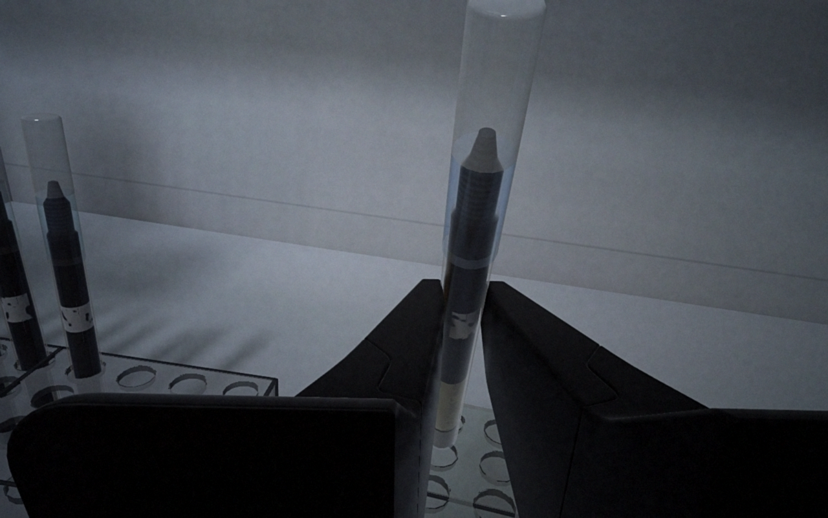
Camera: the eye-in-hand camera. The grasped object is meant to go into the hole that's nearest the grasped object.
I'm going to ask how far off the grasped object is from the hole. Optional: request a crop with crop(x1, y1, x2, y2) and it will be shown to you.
crop(390, 320, 560, 490)
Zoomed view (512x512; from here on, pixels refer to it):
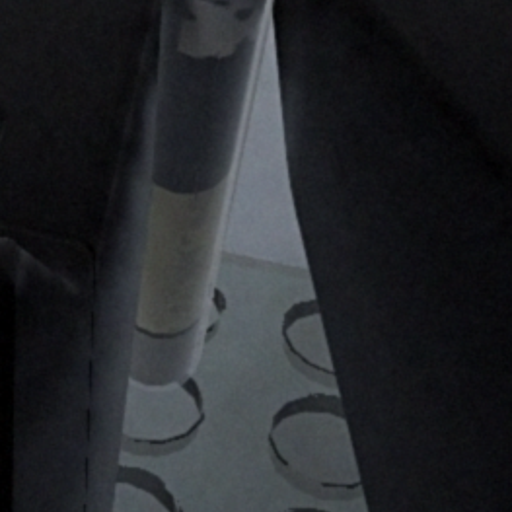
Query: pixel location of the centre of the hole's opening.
[146, 397]
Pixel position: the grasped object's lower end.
[154, 346]
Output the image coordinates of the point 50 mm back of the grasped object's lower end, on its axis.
[193, 91]
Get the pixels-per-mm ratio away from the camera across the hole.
7.1
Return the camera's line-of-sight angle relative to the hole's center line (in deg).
46 degrees
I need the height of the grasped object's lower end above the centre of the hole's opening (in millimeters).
5.3 mm
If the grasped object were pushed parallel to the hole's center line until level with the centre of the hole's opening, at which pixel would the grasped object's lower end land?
[150, 386]
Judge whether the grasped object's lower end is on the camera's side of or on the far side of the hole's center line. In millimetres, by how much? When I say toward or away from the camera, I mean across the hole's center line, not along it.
far side, 1.7 mm
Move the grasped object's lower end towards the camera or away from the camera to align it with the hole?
towards
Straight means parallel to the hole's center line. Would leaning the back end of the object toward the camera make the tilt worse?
Yes
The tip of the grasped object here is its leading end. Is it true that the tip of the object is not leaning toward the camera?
Yes
